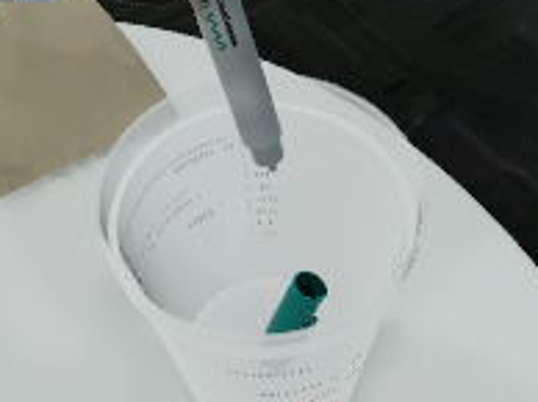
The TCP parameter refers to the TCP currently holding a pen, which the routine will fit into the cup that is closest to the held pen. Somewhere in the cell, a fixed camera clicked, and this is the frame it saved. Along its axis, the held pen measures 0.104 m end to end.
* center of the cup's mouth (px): (255, 185)
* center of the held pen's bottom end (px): (273, 170)
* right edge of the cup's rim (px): (419, 176)
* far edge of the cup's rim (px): (248, 75)
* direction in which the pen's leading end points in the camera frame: [0.32, 0.70, 0.64]
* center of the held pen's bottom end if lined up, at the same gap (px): (255, 184)
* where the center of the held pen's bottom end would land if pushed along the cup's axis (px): (273, 171)
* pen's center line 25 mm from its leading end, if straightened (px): (270, 112)

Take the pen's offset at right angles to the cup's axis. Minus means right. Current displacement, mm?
-5.6 mm

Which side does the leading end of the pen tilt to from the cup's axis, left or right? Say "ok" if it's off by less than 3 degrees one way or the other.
right

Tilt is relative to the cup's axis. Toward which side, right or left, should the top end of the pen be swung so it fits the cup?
right

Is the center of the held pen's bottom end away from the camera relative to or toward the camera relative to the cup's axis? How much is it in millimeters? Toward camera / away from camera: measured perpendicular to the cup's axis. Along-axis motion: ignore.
4.8 mm away

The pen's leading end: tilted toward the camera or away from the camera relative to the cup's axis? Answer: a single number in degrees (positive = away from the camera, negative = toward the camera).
-4

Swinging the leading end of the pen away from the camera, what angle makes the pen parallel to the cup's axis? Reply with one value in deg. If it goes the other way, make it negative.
4
